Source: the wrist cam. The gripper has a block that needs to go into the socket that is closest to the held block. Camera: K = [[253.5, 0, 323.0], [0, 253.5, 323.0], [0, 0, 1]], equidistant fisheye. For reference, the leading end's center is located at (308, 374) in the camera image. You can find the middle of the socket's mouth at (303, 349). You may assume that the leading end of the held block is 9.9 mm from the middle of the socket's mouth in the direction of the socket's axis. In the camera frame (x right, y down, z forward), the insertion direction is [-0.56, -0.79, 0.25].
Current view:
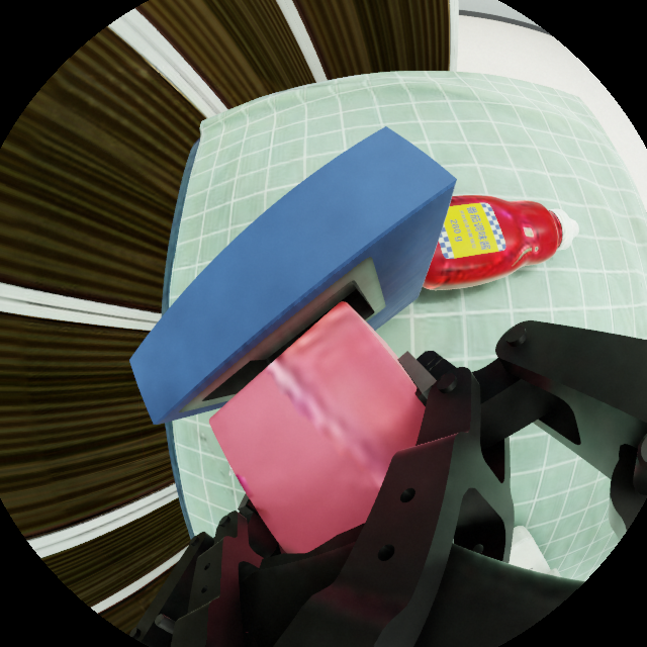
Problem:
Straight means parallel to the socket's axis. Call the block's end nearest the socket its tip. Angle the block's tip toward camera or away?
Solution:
toward
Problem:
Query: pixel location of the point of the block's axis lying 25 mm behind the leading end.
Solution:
(338, 419)
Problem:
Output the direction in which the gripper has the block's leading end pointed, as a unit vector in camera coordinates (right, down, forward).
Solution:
[-0.55, -0.72, 0.42]
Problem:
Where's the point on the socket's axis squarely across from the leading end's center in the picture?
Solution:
(315, 368)
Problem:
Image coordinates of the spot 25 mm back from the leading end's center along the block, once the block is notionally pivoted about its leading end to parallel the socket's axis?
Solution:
(338, 419)
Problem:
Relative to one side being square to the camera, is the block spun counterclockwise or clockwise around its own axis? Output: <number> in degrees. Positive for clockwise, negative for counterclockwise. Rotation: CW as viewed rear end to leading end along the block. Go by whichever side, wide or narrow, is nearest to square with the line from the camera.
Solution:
-20
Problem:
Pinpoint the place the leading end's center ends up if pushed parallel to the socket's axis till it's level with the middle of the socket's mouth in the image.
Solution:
(296, 356)
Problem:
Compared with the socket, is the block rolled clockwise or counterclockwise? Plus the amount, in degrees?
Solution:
0 degrees
